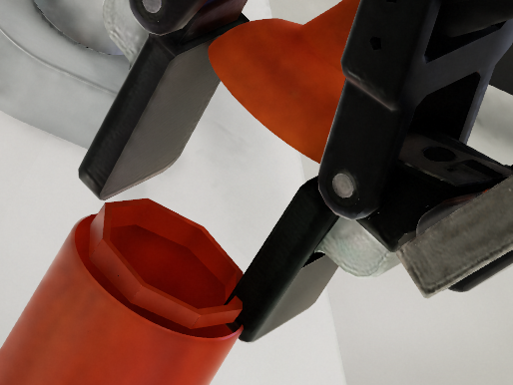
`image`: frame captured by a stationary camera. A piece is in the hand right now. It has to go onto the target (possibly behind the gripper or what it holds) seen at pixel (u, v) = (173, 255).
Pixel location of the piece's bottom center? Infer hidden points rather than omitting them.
(288, 110)
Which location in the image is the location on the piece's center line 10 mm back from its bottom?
(323, 67)
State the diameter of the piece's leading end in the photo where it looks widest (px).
204
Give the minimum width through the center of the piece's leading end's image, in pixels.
60
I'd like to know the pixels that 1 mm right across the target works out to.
5.8
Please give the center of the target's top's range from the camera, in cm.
61.0 cm
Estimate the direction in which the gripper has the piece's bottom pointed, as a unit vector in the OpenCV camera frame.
[-0.61, 0.73, 0.30]
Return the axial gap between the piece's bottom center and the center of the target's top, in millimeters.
26.9
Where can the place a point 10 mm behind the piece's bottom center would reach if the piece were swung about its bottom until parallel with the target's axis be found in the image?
(318, 67)
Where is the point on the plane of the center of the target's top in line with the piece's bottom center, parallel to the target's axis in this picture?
(208, 222)
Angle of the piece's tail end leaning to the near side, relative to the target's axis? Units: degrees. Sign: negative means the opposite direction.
-8.8
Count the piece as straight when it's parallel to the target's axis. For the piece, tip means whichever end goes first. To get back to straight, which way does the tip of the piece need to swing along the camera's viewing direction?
Away from the camera
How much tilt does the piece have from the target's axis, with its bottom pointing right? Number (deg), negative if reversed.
-4.4
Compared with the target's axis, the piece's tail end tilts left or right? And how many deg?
4.4° right
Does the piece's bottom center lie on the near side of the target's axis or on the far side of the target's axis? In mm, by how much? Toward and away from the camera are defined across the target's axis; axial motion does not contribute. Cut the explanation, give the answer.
17.0 mm to the far side
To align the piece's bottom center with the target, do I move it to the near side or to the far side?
near side
